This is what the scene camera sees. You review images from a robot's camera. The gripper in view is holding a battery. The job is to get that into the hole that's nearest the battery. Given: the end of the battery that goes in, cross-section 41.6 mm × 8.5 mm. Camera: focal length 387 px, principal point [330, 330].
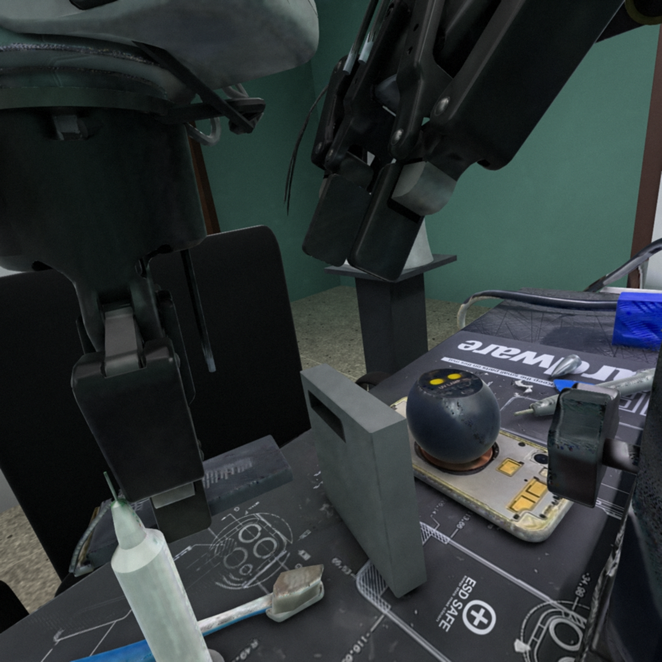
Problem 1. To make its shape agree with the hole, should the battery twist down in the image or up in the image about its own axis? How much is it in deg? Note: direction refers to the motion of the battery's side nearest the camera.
down, 2°

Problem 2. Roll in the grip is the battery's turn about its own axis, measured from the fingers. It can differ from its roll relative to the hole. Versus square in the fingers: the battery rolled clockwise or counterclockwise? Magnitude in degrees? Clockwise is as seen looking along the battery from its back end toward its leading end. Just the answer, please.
counterclockwise, 5°

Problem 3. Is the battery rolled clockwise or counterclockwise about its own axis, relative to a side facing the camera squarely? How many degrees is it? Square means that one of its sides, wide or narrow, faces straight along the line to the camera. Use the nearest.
clockwise, 31°

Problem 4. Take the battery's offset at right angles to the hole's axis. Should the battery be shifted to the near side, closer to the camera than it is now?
Yes

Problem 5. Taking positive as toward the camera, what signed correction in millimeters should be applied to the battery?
+14.6 mm
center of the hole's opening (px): [324, 413]
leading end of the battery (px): [282, 454]
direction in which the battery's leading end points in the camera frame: [0.90, -0.28, 0.35]
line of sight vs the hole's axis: 74°
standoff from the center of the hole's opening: 26.9 mm
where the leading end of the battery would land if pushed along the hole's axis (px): [326, 436]
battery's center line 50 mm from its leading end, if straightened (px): [190, 491]
